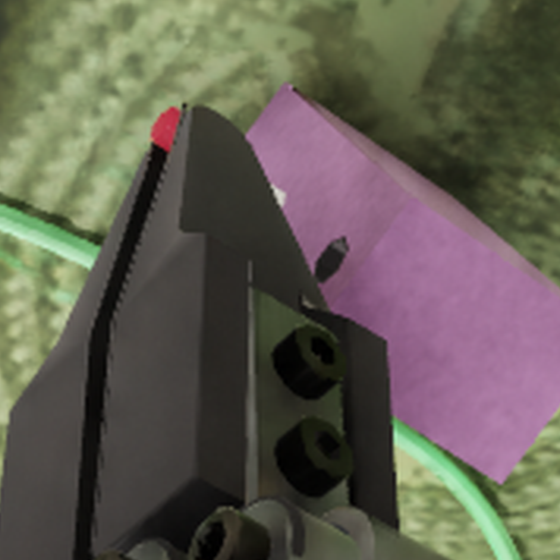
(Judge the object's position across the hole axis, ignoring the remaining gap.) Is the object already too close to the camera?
No
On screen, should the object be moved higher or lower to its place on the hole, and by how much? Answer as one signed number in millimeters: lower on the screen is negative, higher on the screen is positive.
-1.8 mm
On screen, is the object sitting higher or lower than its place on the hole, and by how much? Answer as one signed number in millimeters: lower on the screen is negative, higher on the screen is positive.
+1.8 mm
